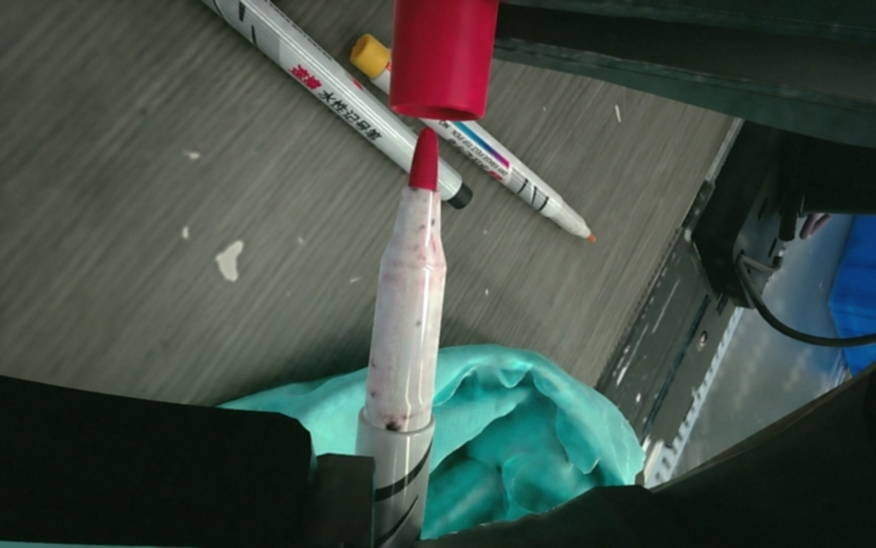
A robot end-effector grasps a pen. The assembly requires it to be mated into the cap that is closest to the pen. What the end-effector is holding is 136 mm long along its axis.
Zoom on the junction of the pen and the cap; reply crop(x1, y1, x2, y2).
crop(290, 40, 630, 380)
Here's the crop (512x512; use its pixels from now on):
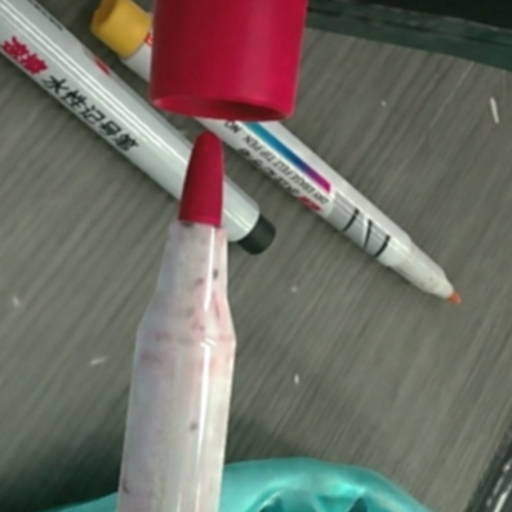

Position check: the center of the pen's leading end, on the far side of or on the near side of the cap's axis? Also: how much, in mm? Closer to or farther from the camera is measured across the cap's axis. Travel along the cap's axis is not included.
1.9 mm to the far side

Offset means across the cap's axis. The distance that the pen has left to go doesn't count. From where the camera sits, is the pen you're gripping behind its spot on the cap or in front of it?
Behind

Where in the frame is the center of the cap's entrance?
(220, 110)

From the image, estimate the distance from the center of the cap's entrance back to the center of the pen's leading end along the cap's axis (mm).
1.4

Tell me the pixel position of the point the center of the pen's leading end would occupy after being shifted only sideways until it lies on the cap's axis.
(218, 129)

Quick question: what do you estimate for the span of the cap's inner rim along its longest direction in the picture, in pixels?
122

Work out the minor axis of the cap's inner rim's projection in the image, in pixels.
19

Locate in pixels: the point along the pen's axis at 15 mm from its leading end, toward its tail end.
(188, 322)

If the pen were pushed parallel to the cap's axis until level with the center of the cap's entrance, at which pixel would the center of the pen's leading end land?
(211, 113)

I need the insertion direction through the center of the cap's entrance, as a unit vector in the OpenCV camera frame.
[0.10, -0.98, -0.17]

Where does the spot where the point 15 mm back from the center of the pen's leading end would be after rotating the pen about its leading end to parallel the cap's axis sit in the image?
(192, 323)

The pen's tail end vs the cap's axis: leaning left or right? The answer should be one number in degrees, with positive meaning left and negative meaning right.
1.2

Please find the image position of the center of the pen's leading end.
(209, 131)
